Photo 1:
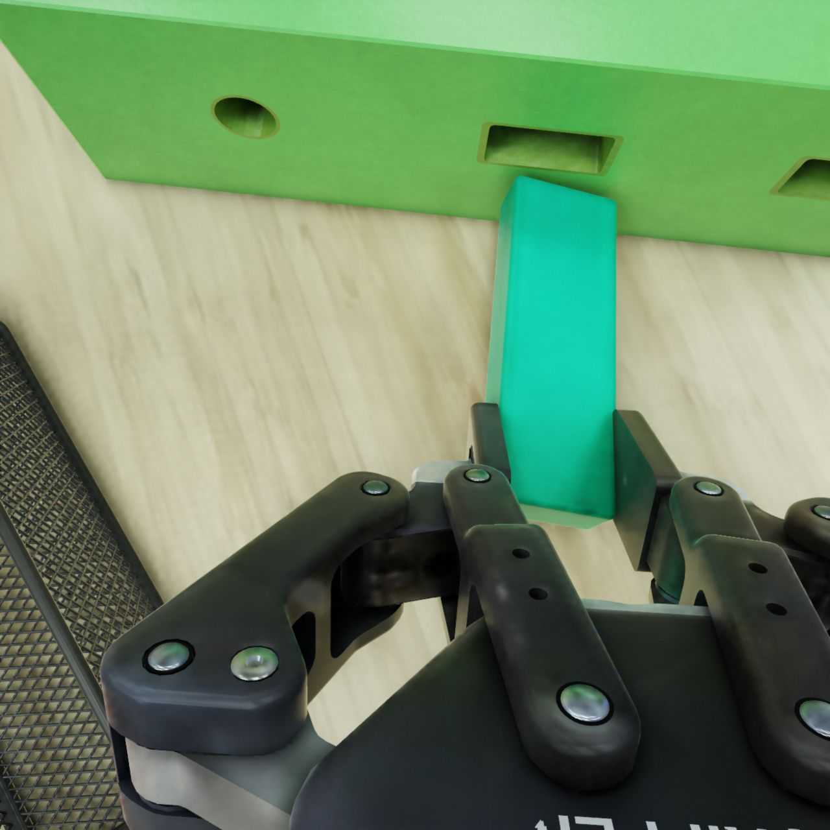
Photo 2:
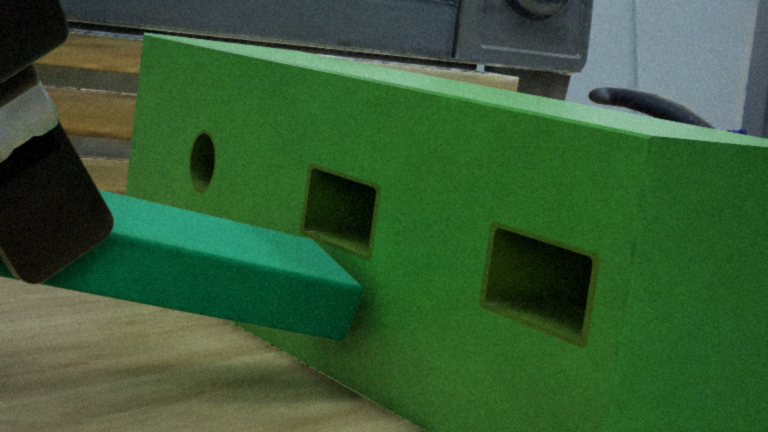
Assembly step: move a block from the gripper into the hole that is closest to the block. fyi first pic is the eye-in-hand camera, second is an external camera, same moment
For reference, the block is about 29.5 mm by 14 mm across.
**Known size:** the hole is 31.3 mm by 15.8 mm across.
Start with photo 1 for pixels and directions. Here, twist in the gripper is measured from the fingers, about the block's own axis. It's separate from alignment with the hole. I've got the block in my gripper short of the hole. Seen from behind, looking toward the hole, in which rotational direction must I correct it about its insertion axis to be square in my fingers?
Counter-clockwise

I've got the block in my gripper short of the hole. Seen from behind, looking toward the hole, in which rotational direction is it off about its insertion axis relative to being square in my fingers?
Clockwise

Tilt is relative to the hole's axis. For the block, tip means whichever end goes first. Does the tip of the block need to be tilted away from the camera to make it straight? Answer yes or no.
no

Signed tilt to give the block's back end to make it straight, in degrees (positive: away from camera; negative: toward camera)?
+9°

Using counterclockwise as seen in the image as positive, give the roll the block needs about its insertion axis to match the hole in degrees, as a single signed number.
12

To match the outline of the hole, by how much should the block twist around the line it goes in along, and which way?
Anticlockwise, 12°.

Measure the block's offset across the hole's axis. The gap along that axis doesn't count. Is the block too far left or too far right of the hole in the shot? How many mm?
Right, 3.8 mm

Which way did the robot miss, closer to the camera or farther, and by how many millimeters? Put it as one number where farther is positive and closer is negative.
+18.6 mm
